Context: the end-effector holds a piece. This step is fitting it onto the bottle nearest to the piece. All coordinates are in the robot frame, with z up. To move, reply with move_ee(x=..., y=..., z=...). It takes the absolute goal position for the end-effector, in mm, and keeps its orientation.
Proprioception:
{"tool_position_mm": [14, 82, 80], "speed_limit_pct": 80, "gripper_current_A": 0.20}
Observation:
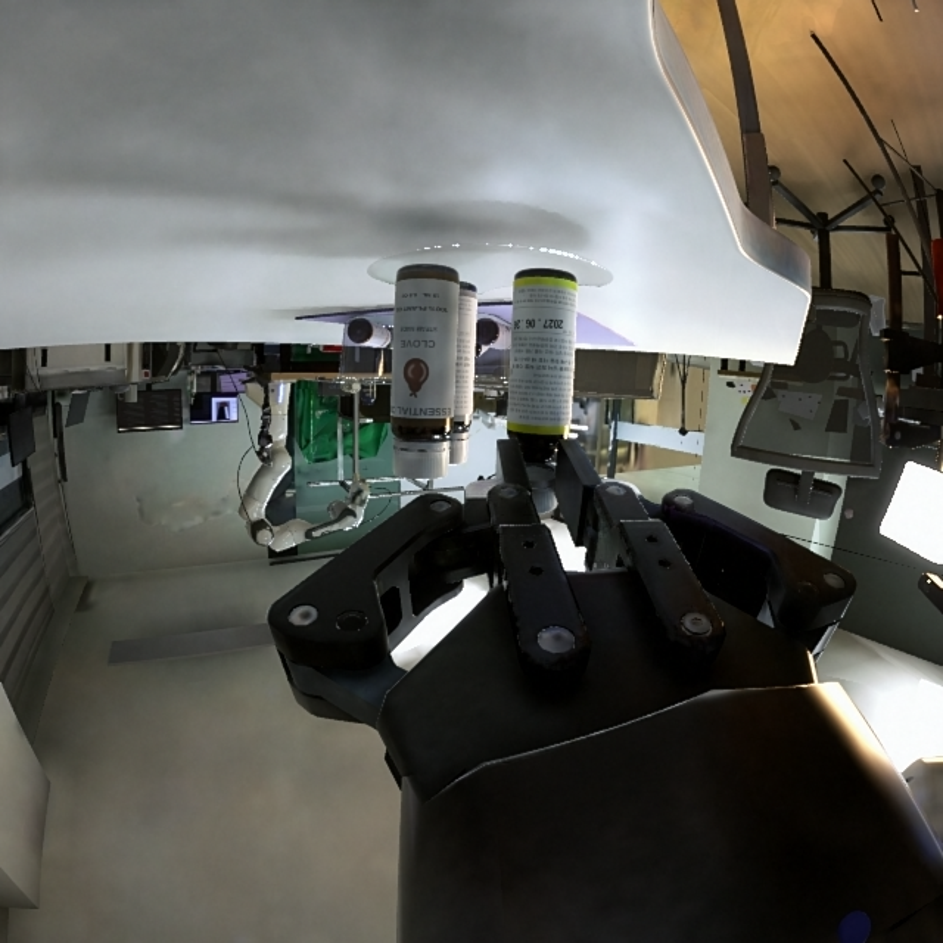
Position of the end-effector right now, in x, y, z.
[14, 82, 80]
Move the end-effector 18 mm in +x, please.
move_ee(x=32, y=82, z=80)
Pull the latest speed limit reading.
80%
